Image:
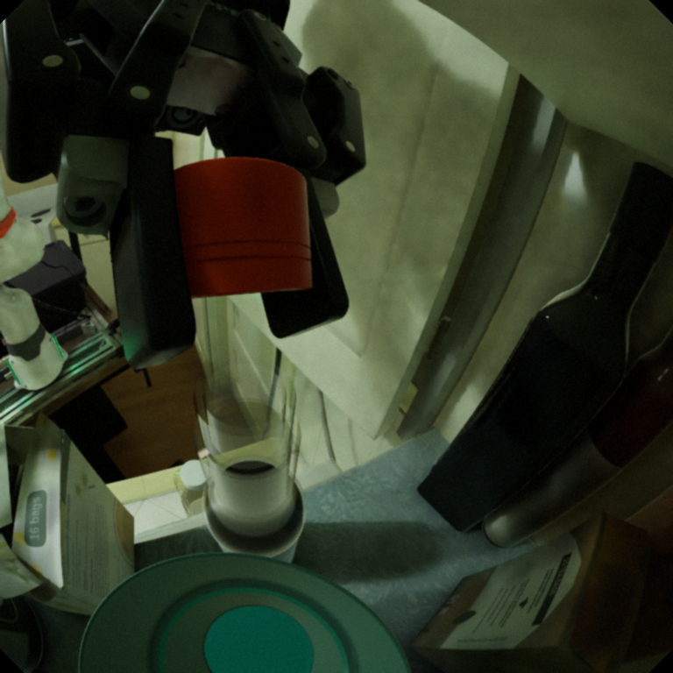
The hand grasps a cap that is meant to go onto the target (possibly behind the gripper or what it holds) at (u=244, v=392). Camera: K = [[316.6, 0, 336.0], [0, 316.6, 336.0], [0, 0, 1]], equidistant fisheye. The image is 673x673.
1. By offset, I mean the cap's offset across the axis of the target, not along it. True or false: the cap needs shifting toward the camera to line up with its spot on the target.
True
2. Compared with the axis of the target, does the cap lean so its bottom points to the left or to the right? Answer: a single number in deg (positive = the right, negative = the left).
4.0
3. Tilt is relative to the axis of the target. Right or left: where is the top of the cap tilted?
left
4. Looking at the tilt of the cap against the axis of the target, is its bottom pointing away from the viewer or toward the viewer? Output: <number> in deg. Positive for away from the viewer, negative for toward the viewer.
-31.6
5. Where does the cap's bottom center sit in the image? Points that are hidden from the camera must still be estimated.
[233, 294]
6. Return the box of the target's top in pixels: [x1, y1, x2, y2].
[193, 357, 296, 436]
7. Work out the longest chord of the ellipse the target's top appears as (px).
103
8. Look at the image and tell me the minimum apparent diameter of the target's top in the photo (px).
79
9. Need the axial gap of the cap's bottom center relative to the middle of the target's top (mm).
26.7
